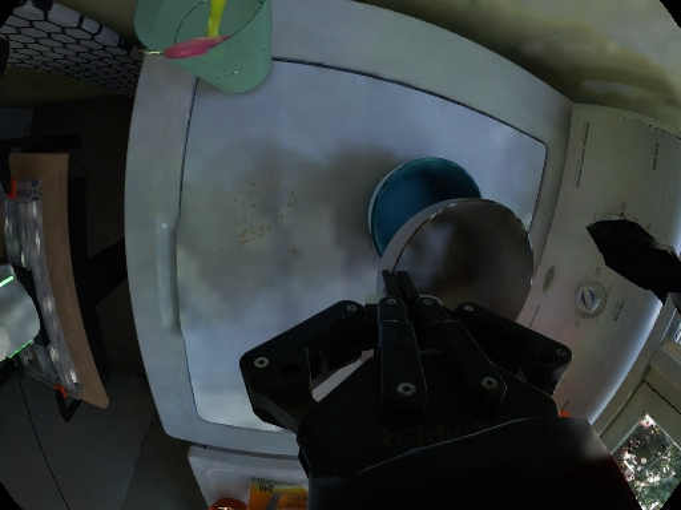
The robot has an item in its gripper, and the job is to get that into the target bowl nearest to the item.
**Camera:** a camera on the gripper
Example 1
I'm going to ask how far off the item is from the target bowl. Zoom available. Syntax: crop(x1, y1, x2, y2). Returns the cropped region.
crop(220, 90, 530, 400)
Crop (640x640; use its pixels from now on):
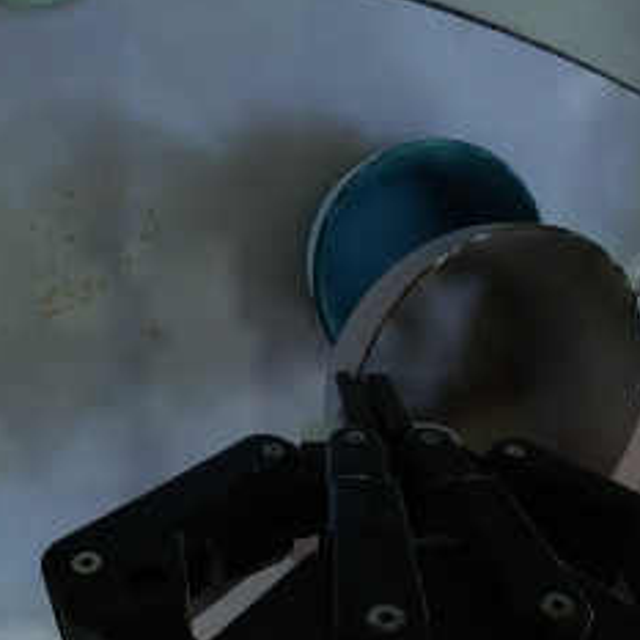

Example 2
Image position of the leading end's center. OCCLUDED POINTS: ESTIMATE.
(441, 355)

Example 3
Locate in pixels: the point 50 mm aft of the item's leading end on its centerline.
(503, 398)

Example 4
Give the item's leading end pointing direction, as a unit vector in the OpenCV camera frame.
[-0.12, -0.27, 0.96]

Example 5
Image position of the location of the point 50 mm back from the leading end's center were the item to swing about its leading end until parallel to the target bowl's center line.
(501, 408)

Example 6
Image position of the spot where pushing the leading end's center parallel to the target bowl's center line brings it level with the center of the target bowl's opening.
(411, 330)

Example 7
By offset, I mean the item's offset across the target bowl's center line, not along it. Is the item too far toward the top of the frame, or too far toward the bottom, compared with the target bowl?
Too far toward the bottom

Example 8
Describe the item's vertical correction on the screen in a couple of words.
Move it up

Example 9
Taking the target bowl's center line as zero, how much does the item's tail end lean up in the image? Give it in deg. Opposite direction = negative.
4

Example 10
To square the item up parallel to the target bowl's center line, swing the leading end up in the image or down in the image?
Up
